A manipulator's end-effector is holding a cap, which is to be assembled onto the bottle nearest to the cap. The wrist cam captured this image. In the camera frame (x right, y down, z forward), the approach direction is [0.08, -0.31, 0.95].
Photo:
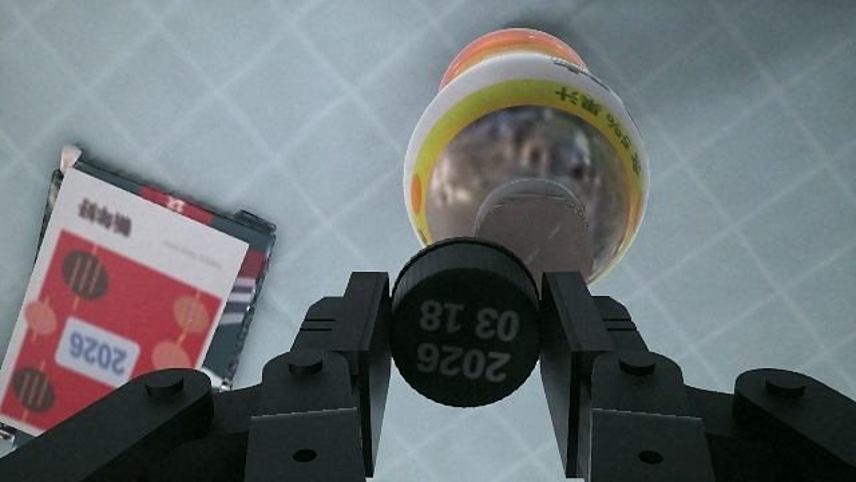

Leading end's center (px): [464, 307]
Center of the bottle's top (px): [533, 256]
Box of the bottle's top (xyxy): [473, 198, 594, 312]
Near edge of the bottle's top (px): [533, 197]
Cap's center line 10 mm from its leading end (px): [465, 327]
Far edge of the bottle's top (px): [533, 312]
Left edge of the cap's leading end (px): [390, 309]
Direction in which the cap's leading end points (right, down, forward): [0.03, -0.31, 0.95]
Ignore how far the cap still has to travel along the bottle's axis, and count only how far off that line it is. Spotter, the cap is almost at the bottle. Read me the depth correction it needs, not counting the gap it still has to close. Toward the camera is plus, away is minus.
+8.5 mm
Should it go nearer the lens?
Yes
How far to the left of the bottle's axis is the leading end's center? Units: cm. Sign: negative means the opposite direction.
1.42
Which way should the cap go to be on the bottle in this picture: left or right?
right
